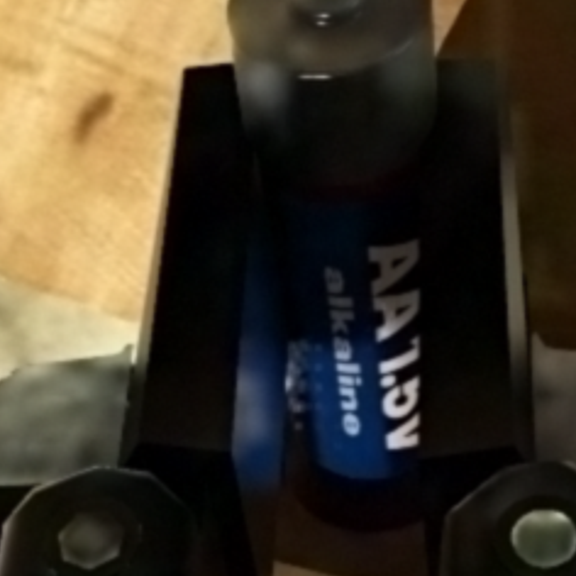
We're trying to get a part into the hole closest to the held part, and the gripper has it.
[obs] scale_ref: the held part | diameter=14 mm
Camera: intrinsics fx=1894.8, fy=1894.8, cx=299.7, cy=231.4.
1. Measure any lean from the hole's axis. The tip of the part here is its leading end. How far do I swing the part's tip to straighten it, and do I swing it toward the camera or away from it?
6°, toward the camera

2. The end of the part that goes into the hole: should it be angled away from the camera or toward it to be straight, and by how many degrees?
Toward the camera, 6°

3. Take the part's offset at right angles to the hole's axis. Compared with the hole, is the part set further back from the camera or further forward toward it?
Further back

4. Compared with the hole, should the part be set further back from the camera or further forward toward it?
Further forward

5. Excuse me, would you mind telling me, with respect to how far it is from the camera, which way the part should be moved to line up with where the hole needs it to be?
Nearer the camera

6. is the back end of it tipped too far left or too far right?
right

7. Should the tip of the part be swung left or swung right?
It should be swung right.
